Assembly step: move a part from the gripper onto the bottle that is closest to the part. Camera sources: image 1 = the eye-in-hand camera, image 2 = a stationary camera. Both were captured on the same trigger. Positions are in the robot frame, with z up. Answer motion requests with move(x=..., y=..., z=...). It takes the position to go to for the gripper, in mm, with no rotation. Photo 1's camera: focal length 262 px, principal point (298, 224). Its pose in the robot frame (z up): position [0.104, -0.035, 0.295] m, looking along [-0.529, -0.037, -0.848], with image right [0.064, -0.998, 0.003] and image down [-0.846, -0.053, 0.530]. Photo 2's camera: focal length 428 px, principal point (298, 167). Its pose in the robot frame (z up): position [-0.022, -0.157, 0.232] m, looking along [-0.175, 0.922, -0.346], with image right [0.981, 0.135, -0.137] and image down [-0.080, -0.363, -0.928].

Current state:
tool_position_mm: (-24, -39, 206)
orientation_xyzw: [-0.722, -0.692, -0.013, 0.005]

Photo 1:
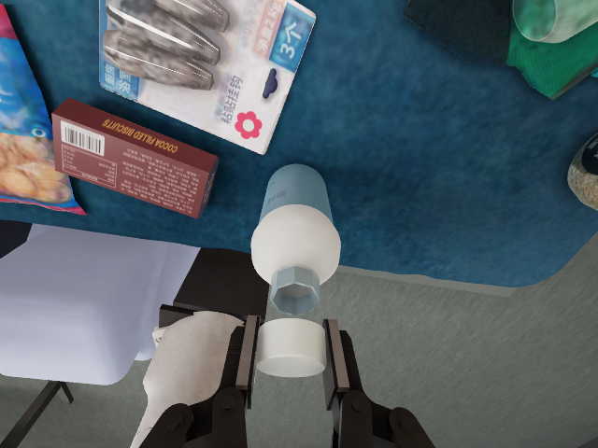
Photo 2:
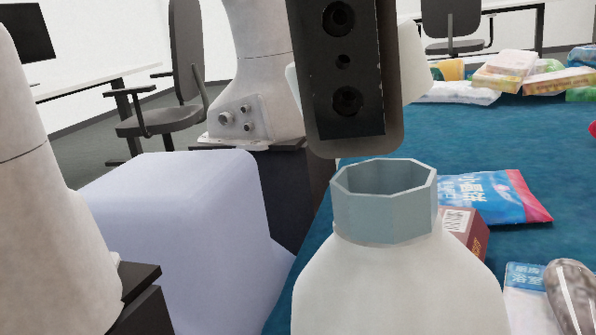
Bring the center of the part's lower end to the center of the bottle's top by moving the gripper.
move(x=-21, y=-41, z=185)
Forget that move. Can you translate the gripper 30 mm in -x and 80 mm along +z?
move(x=-54, y=-39, z=286)
